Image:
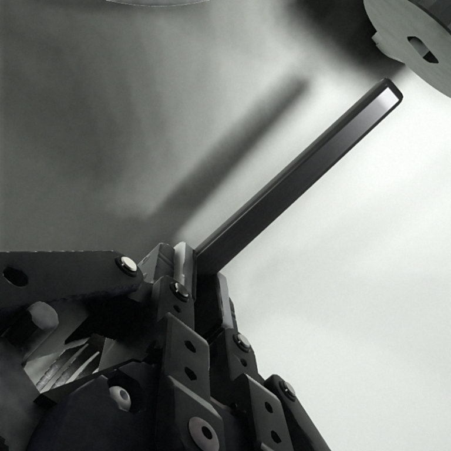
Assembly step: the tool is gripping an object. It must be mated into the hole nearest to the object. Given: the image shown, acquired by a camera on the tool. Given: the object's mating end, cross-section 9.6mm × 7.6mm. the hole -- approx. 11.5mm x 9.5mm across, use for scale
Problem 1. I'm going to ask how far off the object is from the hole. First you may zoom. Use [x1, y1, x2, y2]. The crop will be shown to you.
[261, 0, 451, 190]
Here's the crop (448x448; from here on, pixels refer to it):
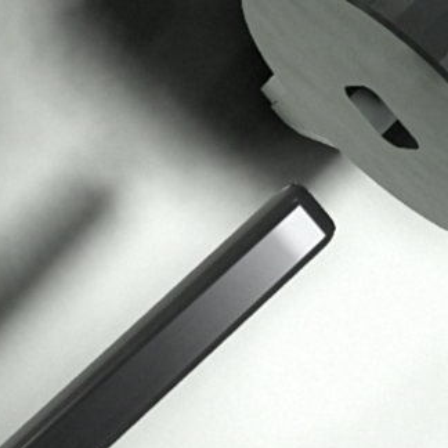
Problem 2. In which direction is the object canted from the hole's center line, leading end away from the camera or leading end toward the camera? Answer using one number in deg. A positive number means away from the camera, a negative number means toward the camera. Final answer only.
-4
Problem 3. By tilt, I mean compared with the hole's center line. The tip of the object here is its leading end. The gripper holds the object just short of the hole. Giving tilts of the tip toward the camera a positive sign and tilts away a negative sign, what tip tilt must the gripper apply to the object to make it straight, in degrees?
-4°
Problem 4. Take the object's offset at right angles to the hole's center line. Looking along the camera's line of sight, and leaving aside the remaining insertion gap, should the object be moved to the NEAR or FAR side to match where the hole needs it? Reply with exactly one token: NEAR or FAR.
FAR
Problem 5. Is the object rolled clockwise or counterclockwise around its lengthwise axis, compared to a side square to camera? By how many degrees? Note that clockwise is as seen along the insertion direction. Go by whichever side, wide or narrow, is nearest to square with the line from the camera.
Clockwise, 18°
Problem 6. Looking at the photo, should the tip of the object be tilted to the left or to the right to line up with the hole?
To the left.
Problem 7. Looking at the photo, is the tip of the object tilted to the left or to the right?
To the right.
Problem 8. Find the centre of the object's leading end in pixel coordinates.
(318, 203)
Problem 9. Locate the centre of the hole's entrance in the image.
(380, 117)
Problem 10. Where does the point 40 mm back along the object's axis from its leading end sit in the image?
(94, 408)
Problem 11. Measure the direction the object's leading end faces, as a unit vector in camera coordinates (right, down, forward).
[0.70, -0.65, -0.28]
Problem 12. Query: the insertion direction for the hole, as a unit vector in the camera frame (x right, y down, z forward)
[0.68, -0.70, -0.20]
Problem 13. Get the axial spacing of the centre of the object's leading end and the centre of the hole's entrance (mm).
13 mm
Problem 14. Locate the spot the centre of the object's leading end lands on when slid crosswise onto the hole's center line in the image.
(306, 193)
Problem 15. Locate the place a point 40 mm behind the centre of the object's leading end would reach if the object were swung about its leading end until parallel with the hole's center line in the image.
(104, 420)
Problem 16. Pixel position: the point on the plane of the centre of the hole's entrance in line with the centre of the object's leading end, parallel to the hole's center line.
(394, 126)
